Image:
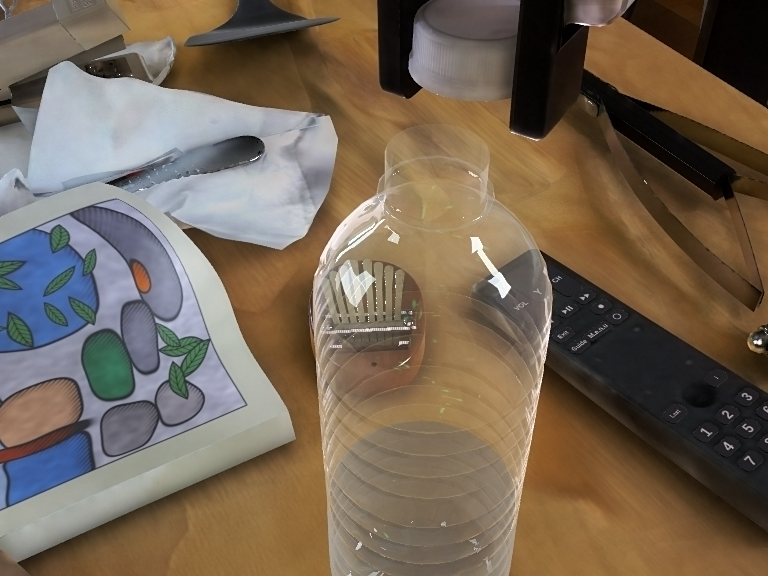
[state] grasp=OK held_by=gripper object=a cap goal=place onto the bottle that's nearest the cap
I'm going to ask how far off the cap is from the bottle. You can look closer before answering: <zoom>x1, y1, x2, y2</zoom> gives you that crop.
<zoom>310, 0, 660, 350</zoom>
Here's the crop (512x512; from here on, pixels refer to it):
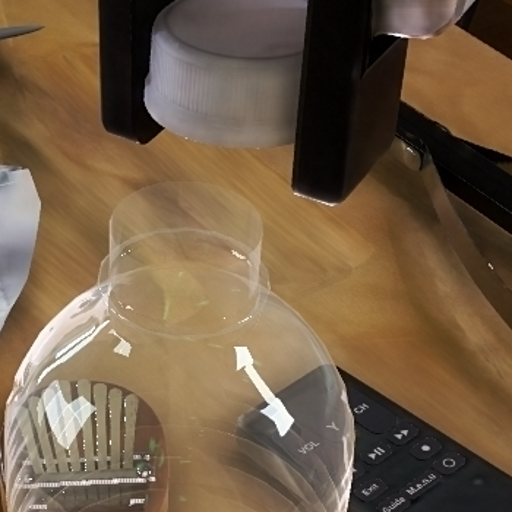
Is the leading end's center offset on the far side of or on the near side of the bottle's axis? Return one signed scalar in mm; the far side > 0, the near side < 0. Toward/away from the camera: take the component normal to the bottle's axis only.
3.2
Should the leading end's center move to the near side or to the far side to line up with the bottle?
Near side
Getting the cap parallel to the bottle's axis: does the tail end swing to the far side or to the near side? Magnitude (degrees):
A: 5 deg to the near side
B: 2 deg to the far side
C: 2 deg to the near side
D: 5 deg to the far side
A
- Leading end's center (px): [241, 101]
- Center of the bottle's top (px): [183, 275]
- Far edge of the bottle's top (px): [188, 222]
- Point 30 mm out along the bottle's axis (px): [191, 111]
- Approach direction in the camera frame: [0.00, 0.71, 0.70]
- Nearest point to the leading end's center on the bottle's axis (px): [191, 111]
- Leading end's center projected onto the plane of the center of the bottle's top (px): [229, 265]
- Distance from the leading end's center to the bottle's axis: 7.8 mm
